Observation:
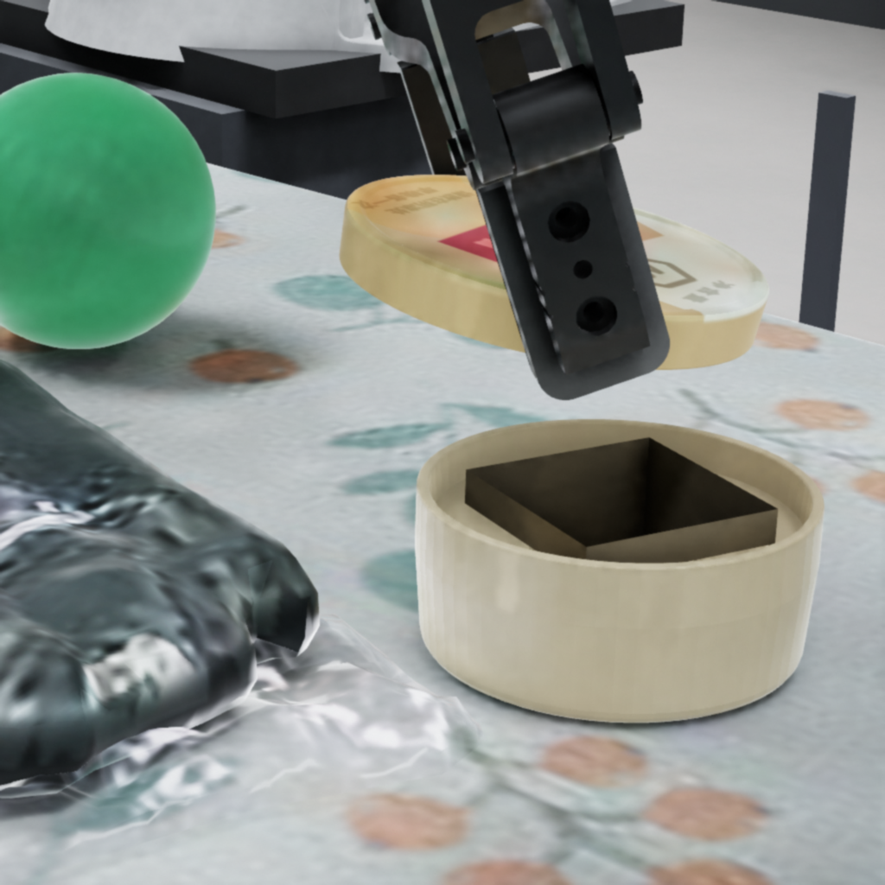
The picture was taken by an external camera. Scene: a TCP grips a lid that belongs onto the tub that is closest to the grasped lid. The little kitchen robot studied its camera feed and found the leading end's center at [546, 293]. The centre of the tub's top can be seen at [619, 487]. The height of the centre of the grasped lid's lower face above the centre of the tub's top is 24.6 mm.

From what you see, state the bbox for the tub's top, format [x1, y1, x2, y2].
[420, 418, 822, 566]
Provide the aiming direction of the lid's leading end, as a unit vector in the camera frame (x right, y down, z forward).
[-0.19, 0.92, 0.34]
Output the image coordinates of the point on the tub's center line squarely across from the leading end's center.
[628, 347]
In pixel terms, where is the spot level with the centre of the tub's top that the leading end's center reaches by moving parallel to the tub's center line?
[540, 425]
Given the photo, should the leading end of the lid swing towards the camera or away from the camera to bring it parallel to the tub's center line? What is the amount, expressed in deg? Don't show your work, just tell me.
1° away
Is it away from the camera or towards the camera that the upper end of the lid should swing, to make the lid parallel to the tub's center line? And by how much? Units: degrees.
1° towards
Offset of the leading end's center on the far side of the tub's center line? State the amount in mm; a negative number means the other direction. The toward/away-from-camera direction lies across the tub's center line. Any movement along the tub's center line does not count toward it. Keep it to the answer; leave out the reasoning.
28.2
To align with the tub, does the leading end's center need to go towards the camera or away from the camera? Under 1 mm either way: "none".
towards
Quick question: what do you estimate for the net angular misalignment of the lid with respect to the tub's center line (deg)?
9
